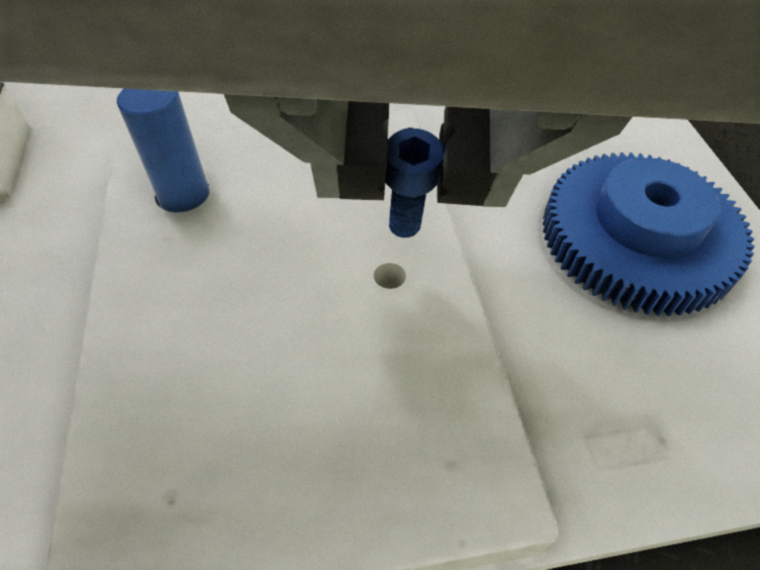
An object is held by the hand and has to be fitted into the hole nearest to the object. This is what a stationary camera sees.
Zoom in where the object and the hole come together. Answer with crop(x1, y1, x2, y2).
crop(290, 90, 540, 340)
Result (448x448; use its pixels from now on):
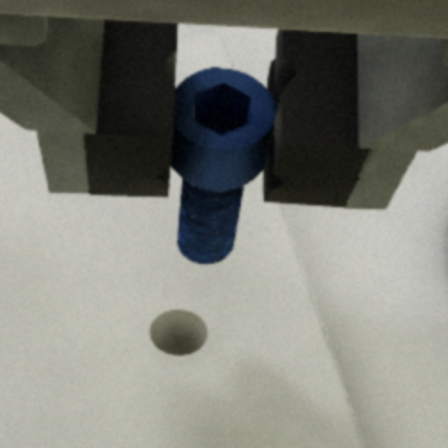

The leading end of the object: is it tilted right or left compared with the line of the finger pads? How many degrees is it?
0°

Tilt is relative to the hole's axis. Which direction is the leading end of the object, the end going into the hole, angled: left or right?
left

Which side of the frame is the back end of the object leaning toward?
Right

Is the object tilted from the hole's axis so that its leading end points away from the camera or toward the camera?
away

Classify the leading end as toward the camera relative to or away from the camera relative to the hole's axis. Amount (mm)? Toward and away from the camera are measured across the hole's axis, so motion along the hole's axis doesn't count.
away, 0.3 mm

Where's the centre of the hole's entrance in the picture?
(178,331)

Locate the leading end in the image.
(205,240)

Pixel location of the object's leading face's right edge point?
(234,242)

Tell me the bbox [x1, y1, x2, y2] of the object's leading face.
[177, 217, 234, 265]

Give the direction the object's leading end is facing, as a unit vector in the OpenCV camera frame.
[-0.03, 0.46, 0.89]

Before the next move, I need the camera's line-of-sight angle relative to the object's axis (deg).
34°

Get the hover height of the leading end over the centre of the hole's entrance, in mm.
21.0 mm

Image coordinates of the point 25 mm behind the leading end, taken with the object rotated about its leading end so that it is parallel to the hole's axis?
(215,100)

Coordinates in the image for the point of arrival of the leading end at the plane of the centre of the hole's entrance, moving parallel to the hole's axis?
(199,331)

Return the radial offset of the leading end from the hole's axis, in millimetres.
3.3 mm
